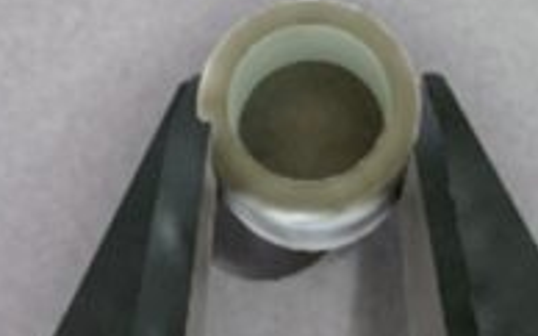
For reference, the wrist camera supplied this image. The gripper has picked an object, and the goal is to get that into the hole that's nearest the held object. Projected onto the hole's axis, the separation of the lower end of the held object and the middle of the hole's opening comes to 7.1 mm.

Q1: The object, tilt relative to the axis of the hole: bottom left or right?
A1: right
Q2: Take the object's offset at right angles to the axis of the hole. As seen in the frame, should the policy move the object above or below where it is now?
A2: Below
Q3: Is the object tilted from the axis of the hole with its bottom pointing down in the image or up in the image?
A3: down
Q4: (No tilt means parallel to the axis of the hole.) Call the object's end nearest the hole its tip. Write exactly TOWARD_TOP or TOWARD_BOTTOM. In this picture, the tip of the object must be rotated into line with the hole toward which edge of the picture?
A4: TOWARD_TOP
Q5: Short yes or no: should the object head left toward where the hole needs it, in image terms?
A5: Yes
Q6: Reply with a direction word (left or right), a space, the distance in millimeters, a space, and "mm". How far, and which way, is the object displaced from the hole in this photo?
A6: right 3.5 mm
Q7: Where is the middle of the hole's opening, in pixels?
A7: (265, 175)
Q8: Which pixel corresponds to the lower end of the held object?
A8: (313, 154)
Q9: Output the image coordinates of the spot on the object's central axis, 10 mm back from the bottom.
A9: (309, 108)
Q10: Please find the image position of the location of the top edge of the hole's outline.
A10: (266, 76)
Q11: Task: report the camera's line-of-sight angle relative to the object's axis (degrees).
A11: 17
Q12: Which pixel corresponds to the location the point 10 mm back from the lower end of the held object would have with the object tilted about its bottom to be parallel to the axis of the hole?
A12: (321, 138)
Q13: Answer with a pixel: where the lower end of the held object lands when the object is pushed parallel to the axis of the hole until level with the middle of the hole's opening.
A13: (308, 163)
